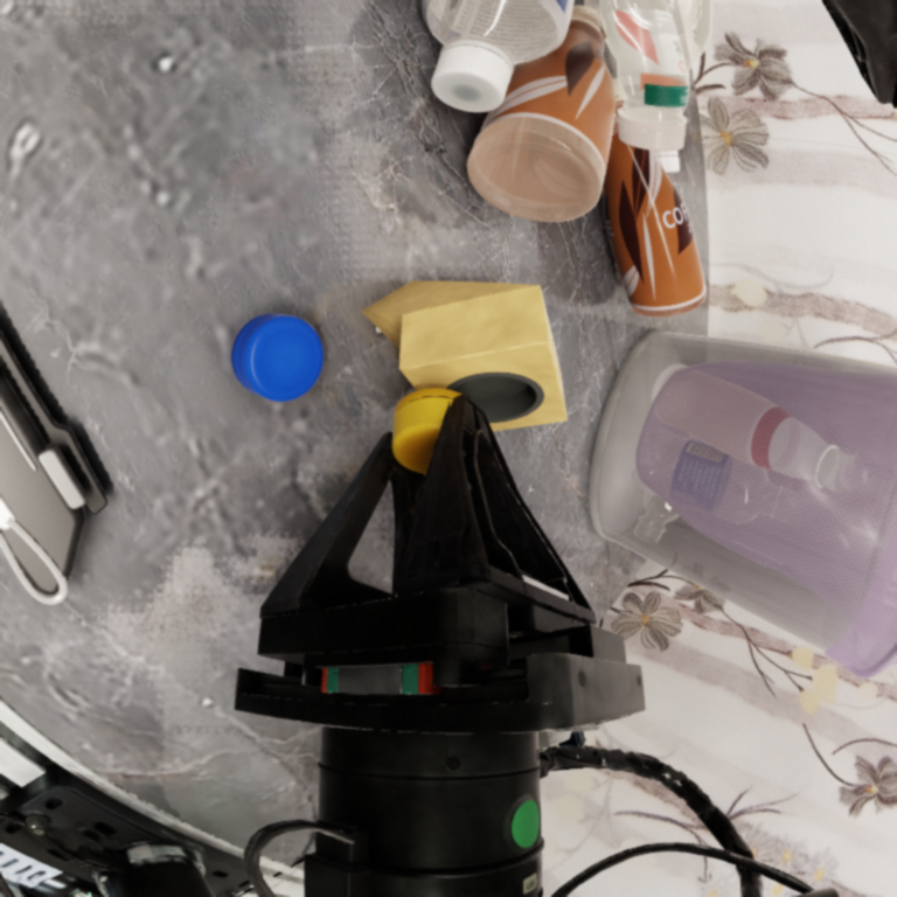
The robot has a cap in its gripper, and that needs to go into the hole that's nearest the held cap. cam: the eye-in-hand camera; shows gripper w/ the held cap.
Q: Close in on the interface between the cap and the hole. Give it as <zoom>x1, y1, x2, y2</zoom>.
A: <zoom>240, 200, 600, 560</zoom>
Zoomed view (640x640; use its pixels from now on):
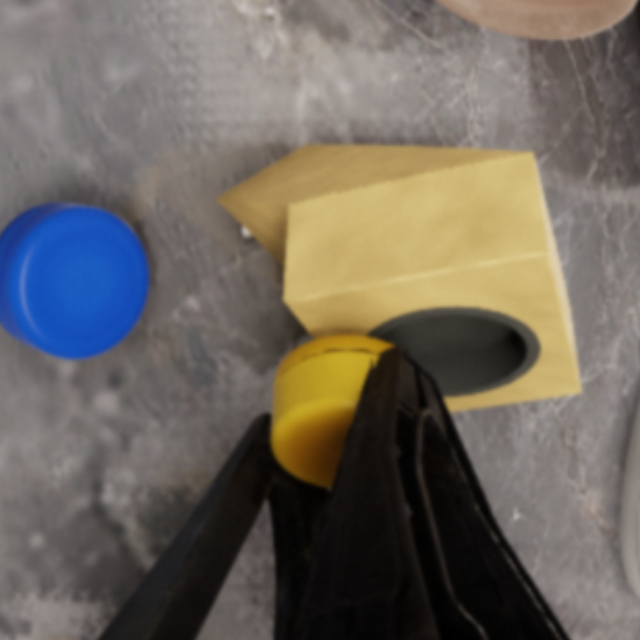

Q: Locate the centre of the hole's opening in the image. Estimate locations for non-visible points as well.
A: (448, 356)

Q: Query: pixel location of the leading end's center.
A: (348, 384)

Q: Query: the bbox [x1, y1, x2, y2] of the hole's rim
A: [370, 314, 527, 391]

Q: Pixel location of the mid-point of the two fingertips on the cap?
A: (342, 399)

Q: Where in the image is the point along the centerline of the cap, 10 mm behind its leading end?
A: (347, 424)

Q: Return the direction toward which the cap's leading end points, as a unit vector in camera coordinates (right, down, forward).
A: [0.00, -0.82, 0.58]

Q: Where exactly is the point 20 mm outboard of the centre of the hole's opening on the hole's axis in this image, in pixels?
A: (453, 443)

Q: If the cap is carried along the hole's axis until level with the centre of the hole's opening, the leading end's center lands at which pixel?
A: (348, 350)

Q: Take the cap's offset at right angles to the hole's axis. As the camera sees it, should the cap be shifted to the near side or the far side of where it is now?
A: the far side

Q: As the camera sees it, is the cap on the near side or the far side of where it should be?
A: the near side

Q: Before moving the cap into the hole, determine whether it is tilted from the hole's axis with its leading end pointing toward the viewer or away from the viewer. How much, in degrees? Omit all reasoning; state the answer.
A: away, 12°

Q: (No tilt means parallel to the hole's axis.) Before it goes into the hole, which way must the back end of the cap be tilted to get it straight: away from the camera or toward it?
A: The back end must be tilted 12° away from the camera.

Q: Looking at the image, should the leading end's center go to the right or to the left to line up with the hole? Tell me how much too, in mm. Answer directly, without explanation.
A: right, 21 mm
